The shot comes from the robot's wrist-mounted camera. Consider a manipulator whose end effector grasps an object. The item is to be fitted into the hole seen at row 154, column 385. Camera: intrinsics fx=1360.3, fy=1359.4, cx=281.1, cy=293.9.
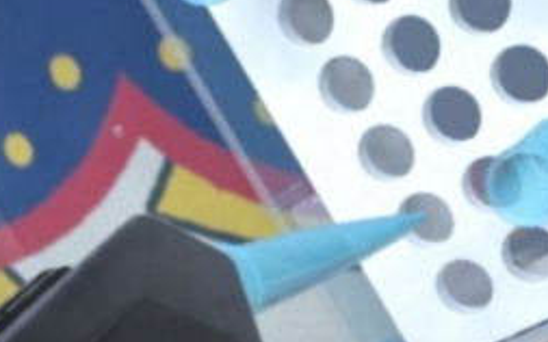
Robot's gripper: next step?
Swing the object's rear end 4.2° right and 8.0° down in the image, pivoting on its leading end. Shift the object 7 mm left and 6 mm up in the image. Then guide it straight in.
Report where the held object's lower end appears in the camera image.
[421, 218]
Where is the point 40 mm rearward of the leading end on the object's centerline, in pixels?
[281, 267]
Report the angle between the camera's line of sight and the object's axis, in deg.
22.4°
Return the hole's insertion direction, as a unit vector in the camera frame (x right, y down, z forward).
[0.39, -0.32, 0.86]
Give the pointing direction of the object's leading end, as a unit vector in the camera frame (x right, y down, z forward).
[0.45, -0.18, 0.87]
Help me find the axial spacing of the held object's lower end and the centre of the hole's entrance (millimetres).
6 mm
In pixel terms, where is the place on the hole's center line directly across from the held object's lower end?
[369, 166]
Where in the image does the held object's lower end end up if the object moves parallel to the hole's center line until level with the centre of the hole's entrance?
[435, 205]
